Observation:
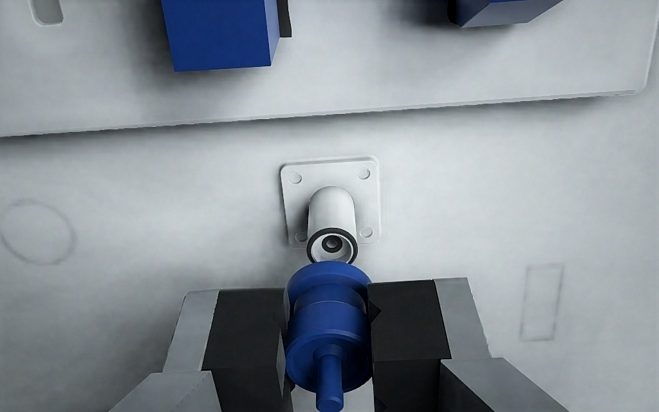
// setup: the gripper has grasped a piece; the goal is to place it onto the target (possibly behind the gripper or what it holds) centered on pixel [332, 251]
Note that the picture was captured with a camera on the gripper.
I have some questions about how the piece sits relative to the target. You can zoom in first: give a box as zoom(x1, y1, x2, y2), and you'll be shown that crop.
zoom(120, 92, 440, 412)
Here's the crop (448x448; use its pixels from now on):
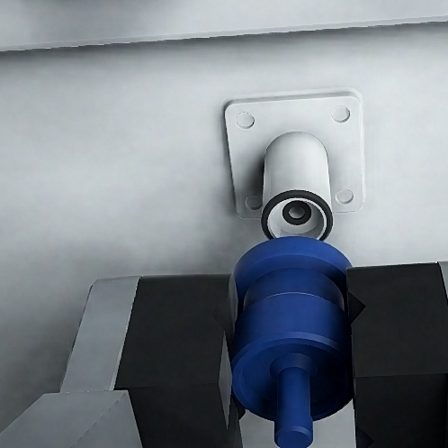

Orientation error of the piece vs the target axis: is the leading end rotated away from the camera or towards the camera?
towards

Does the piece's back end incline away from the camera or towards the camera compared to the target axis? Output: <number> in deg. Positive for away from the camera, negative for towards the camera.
5

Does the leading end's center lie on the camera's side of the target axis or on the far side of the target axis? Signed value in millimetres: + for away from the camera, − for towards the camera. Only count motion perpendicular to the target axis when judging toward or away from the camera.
6.1

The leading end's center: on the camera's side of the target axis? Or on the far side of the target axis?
far side

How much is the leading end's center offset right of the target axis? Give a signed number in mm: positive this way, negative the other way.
-0.5

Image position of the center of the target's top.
[297, 223]

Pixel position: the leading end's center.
[293, 282]

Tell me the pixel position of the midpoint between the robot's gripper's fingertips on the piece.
[293, 304]

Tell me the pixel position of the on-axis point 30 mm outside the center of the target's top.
[300, 417]

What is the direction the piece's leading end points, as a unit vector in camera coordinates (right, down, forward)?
[0.00, -0.55, 0.84]

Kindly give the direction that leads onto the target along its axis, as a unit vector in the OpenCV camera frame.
[-0.01, -0.48, 0.88]

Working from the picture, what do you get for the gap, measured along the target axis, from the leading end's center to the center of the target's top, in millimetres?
3.2 mm

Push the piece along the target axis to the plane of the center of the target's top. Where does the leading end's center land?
[293, 266]
